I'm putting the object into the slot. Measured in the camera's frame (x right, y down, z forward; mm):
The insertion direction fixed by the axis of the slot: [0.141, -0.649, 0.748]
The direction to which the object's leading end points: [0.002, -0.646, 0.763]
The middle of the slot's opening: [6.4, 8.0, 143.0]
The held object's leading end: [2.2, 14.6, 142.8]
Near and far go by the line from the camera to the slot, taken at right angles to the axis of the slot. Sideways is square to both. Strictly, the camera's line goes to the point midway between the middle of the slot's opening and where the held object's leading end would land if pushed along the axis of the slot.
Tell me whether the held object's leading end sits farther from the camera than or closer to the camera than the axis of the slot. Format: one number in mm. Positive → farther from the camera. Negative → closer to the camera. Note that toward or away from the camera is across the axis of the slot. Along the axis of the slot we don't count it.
5

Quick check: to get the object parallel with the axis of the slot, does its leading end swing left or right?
right

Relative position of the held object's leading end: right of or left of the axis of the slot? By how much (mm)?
3 mm left

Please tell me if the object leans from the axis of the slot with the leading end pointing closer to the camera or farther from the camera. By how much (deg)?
1° farther
